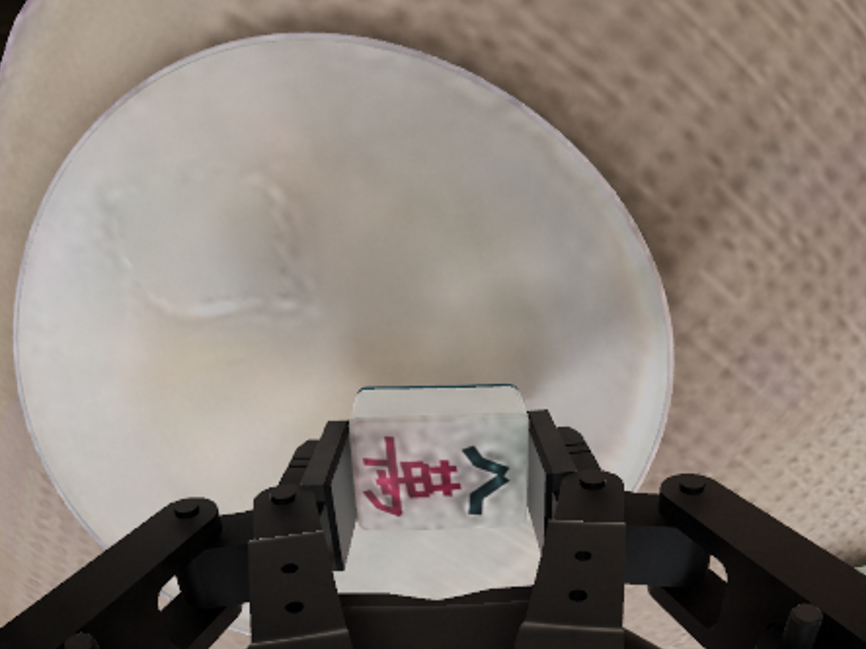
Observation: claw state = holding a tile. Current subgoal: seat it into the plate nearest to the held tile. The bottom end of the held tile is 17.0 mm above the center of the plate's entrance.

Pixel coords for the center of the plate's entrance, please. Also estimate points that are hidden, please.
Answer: x=314, y=390
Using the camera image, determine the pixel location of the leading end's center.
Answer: x=439, y=440
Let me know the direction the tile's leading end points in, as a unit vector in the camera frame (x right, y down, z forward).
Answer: [-0.01, -0.26, 0.96]
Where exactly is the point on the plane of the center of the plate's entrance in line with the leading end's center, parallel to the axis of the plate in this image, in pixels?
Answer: x=438, y=406
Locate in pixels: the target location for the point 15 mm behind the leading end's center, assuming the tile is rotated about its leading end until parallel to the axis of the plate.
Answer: x=441, y=475
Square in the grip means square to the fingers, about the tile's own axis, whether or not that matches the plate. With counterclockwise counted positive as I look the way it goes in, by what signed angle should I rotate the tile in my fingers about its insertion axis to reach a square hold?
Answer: 2°
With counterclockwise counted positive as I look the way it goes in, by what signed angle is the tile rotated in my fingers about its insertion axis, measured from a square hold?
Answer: -2°
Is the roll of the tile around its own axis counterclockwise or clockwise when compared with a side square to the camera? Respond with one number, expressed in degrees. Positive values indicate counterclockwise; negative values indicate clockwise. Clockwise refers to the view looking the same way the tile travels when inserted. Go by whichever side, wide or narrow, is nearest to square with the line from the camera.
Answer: -1
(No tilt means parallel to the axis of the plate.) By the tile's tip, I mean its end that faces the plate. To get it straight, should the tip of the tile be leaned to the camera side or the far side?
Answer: Lean it 7° to the camera side.
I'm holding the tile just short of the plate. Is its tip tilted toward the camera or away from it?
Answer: Away from the camera.
